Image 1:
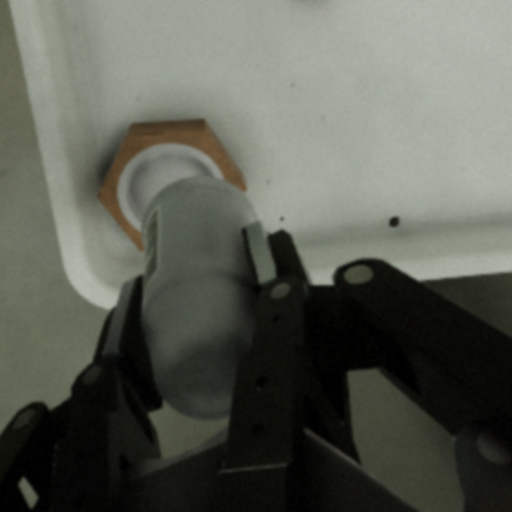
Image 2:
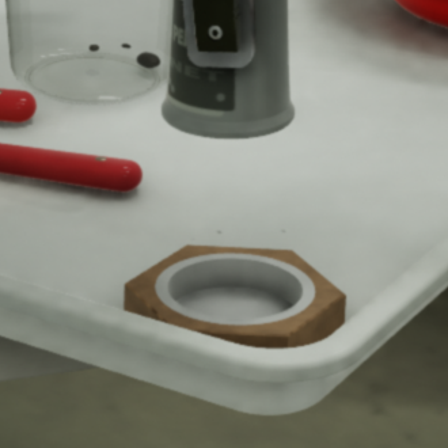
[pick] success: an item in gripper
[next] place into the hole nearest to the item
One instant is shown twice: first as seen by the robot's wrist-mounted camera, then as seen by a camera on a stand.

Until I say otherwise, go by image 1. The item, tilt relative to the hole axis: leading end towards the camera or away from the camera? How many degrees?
away, 1°
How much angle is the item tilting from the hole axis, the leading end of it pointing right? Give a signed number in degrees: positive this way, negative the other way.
0
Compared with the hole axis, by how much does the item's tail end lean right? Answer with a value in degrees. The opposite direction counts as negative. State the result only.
0
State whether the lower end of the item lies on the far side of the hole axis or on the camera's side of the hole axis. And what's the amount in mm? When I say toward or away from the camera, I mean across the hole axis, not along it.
camera's side, 14.9 mm
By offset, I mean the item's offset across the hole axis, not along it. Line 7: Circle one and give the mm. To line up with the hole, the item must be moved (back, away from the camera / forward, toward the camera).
Back, away from the camera, 14.9 mm
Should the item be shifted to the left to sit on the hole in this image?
Yes
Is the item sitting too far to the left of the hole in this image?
No
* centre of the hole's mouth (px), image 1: [171, 193]
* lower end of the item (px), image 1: [200, 228]
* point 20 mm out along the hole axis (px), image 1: [170, 214]
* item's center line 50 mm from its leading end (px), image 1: [206, 319]
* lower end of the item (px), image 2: [227, 115]
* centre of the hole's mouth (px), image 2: [235, 288]
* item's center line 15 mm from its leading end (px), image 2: [228, 73]
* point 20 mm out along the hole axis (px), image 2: [237, 235]
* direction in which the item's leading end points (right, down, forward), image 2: [-0.03, 0.91, 0.41]
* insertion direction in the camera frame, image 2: [-0.04, 0.90, 0.43]
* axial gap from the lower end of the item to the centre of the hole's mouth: 55.7 mm
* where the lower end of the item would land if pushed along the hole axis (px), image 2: [222, 263]
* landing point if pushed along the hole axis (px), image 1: [197, 166]
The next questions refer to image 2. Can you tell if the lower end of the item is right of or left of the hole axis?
left
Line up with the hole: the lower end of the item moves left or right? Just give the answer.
right
